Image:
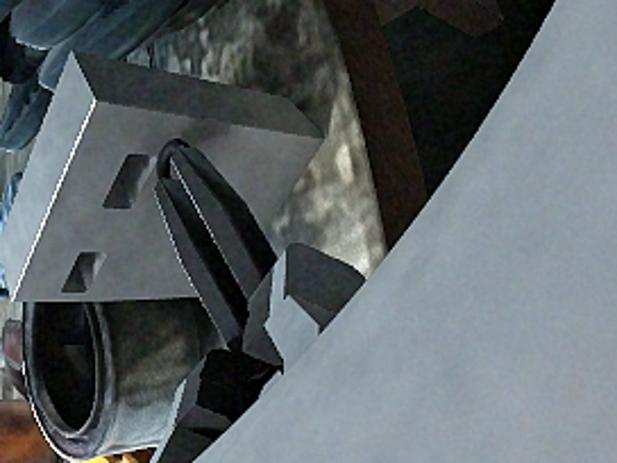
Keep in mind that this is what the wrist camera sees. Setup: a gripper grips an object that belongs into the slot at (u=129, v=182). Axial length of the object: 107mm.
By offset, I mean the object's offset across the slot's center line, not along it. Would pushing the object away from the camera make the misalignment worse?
No
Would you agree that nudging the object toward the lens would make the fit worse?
Yes
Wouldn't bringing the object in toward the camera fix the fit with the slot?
No
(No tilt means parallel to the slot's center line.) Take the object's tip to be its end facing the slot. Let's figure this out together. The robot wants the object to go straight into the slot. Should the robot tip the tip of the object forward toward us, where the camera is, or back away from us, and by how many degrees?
Forward toward us, 3 degrees.
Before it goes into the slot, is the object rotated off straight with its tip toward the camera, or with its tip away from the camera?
It's rotated with its tip away from the camera.
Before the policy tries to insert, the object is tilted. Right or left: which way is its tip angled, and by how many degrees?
Right, 2 degrees
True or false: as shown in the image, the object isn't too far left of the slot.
True
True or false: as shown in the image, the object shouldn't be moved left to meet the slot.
False
